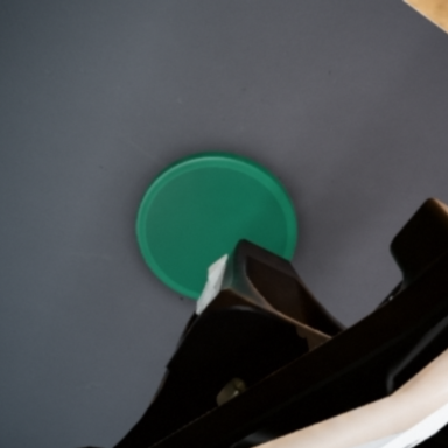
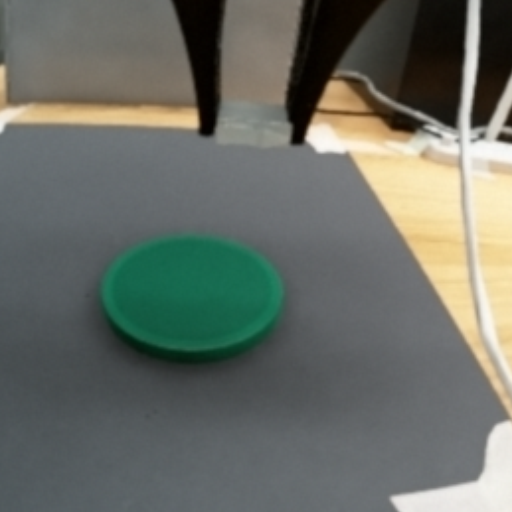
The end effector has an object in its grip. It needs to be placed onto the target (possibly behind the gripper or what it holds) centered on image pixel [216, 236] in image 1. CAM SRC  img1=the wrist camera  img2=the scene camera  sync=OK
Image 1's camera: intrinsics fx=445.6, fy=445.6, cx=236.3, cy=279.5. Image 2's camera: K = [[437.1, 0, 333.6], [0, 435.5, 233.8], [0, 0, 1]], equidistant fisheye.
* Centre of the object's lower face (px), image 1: [242, 289]
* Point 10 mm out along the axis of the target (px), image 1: [215, 245]
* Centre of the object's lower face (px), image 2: [251, 133]
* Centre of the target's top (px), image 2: [191, 283]
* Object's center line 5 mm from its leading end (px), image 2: [253, 121]
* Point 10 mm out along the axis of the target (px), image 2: [191, 265]
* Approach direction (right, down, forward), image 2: [-0.18, 0.85, 0.49]
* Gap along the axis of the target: 7.61 cm
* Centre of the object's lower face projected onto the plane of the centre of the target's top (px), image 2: [237, 292]
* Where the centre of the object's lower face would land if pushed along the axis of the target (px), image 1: [245, 209]
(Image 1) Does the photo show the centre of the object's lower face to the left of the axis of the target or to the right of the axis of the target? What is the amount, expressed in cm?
Right, 1.40 cm
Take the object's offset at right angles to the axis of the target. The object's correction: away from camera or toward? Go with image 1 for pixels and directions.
Away from the camera.
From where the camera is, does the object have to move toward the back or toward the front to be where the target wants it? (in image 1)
back
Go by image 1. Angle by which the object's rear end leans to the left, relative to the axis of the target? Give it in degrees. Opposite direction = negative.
-3
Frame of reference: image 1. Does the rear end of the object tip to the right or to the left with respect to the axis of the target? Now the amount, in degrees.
Right, 3 degrees
